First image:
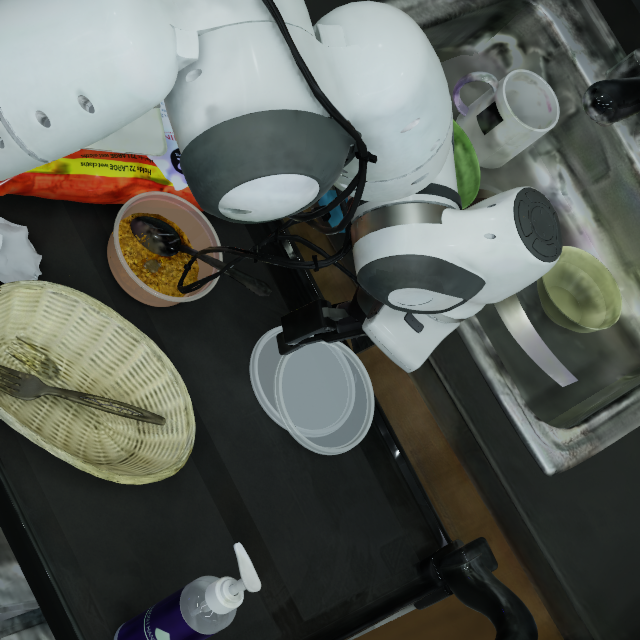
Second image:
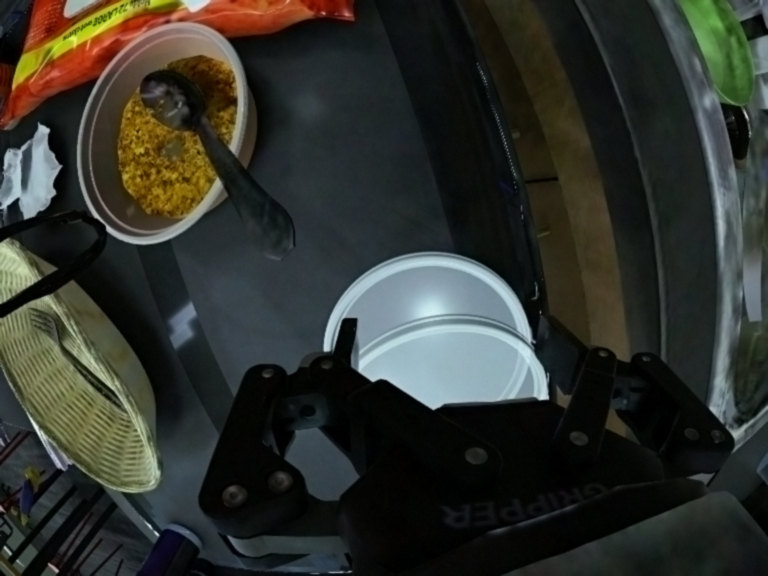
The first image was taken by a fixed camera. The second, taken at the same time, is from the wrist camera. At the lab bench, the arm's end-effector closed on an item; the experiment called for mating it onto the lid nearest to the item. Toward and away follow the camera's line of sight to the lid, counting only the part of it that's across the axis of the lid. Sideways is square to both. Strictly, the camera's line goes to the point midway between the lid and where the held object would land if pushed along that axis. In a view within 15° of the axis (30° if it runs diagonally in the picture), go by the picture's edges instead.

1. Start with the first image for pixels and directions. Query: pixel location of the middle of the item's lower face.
(322, 395)

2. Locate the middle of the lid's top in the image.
(305, 378)

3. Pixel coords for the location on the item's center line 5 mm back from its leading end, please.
(325, 394)

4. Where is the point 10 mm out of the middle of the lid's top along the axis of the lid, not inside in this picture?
(311, 374)

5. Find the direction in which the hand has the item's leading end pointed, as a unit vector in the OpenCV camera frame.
[-0.59, 0.24, 0.77]

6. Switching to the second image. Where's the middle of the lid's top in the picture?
(430, 363)

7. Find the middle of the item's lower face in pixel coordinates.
(441, 409)

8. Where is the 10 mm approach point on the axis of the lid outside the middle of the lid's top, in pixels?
(432, 371)

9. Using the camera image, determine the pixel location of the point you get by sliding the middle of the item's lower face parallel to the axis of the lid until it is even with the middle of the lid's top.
(439, 398)

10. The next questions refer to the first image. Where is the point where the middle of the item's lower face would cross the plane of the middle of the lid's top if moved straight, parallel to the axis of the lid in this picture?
(317, 399)

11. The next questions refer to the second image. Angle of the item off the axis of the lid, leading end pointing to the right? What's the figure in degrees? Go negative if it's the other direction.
-1

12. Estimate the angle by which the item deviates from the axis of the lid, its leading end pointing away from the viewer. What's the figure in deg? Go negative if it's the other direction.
-10

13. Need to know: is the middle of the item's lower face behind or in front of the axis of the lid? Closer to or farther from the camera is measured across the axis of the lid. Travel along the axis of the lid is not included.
Behind

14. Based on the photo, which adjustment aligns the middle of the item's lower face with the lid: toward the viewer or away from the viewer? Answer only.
Toward

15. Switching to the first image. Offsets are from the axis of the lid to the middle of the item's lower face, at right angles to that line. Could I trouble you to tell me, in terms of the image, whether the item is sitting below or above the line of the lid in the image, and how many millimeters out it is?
Below, 24.1 mm

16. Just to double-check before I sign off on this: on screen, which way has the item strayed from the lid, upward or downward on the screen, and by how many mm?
Downward, 24.1 mm
